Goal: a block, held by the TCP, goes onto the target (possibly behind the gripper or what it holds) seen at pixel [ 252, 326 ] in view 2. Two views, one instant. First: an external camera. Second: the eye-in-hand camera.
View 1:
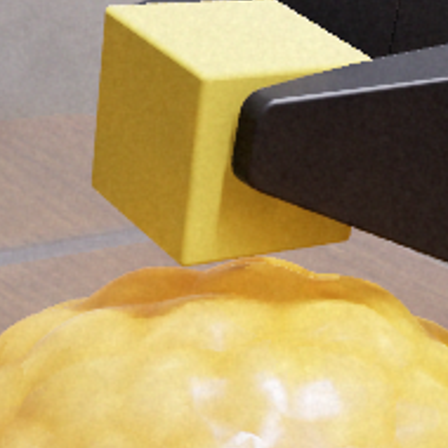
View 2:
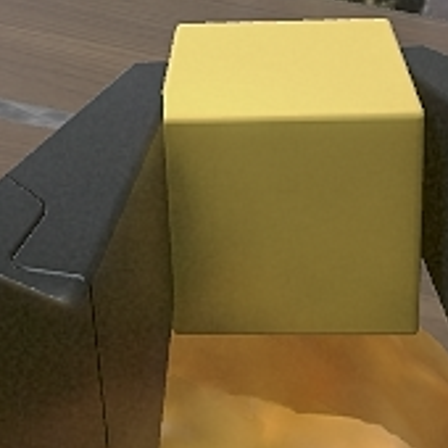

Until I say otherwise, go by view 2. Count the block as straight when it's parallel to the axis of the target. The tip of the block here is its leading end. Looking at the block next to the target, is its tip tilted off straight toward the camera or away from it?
Its tip is tilted off away from the camera.

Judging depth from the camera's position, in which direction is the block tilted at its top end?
Toward the camera's position

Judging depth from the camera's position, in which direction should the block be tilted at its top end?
Away from the camera's position

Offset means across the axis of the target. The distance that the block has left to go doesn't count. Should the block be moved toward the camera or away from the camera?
toward the camera

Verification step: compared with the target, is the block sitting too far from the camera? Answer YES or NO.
YES

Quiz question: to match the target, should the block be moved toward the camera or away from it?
Toward it

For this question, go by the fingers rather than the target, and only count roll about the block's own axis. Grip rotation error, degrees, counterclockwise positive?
-5°

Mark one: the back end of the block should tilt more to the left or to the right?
right

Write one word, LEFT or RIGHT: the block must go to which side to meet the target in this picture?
LEFT

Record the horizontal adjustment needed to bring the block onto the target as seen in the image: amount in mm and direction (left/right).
3 mm left
